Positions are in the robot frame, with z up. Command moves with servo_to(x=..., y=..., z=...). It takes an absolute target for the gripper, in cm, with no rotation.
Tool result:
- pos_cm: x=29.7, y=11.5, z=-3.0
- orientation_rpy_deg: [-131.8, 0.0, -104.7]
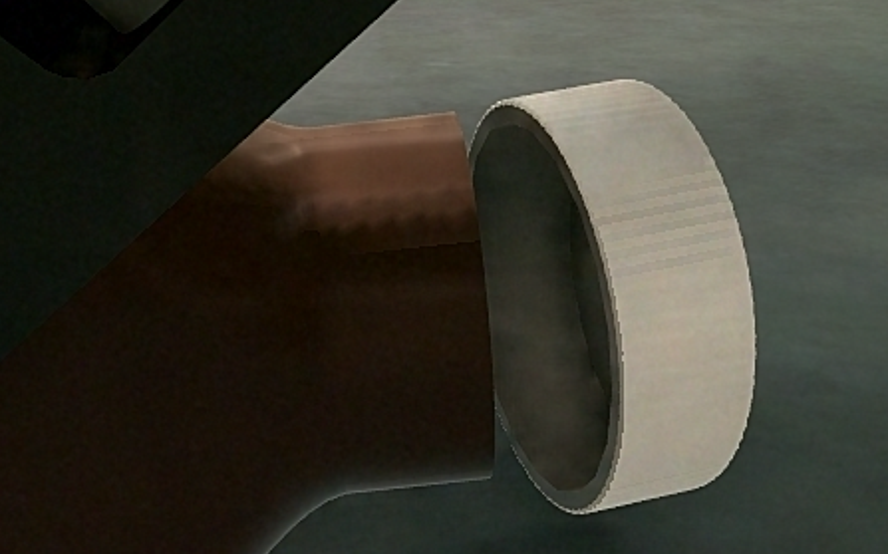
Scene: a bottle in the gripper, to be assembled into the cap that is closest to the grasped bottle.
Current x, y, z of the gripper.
x=29.7, y=11.5, z=-3.0

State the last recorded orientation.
[-131.8, 0.0, -104.7]
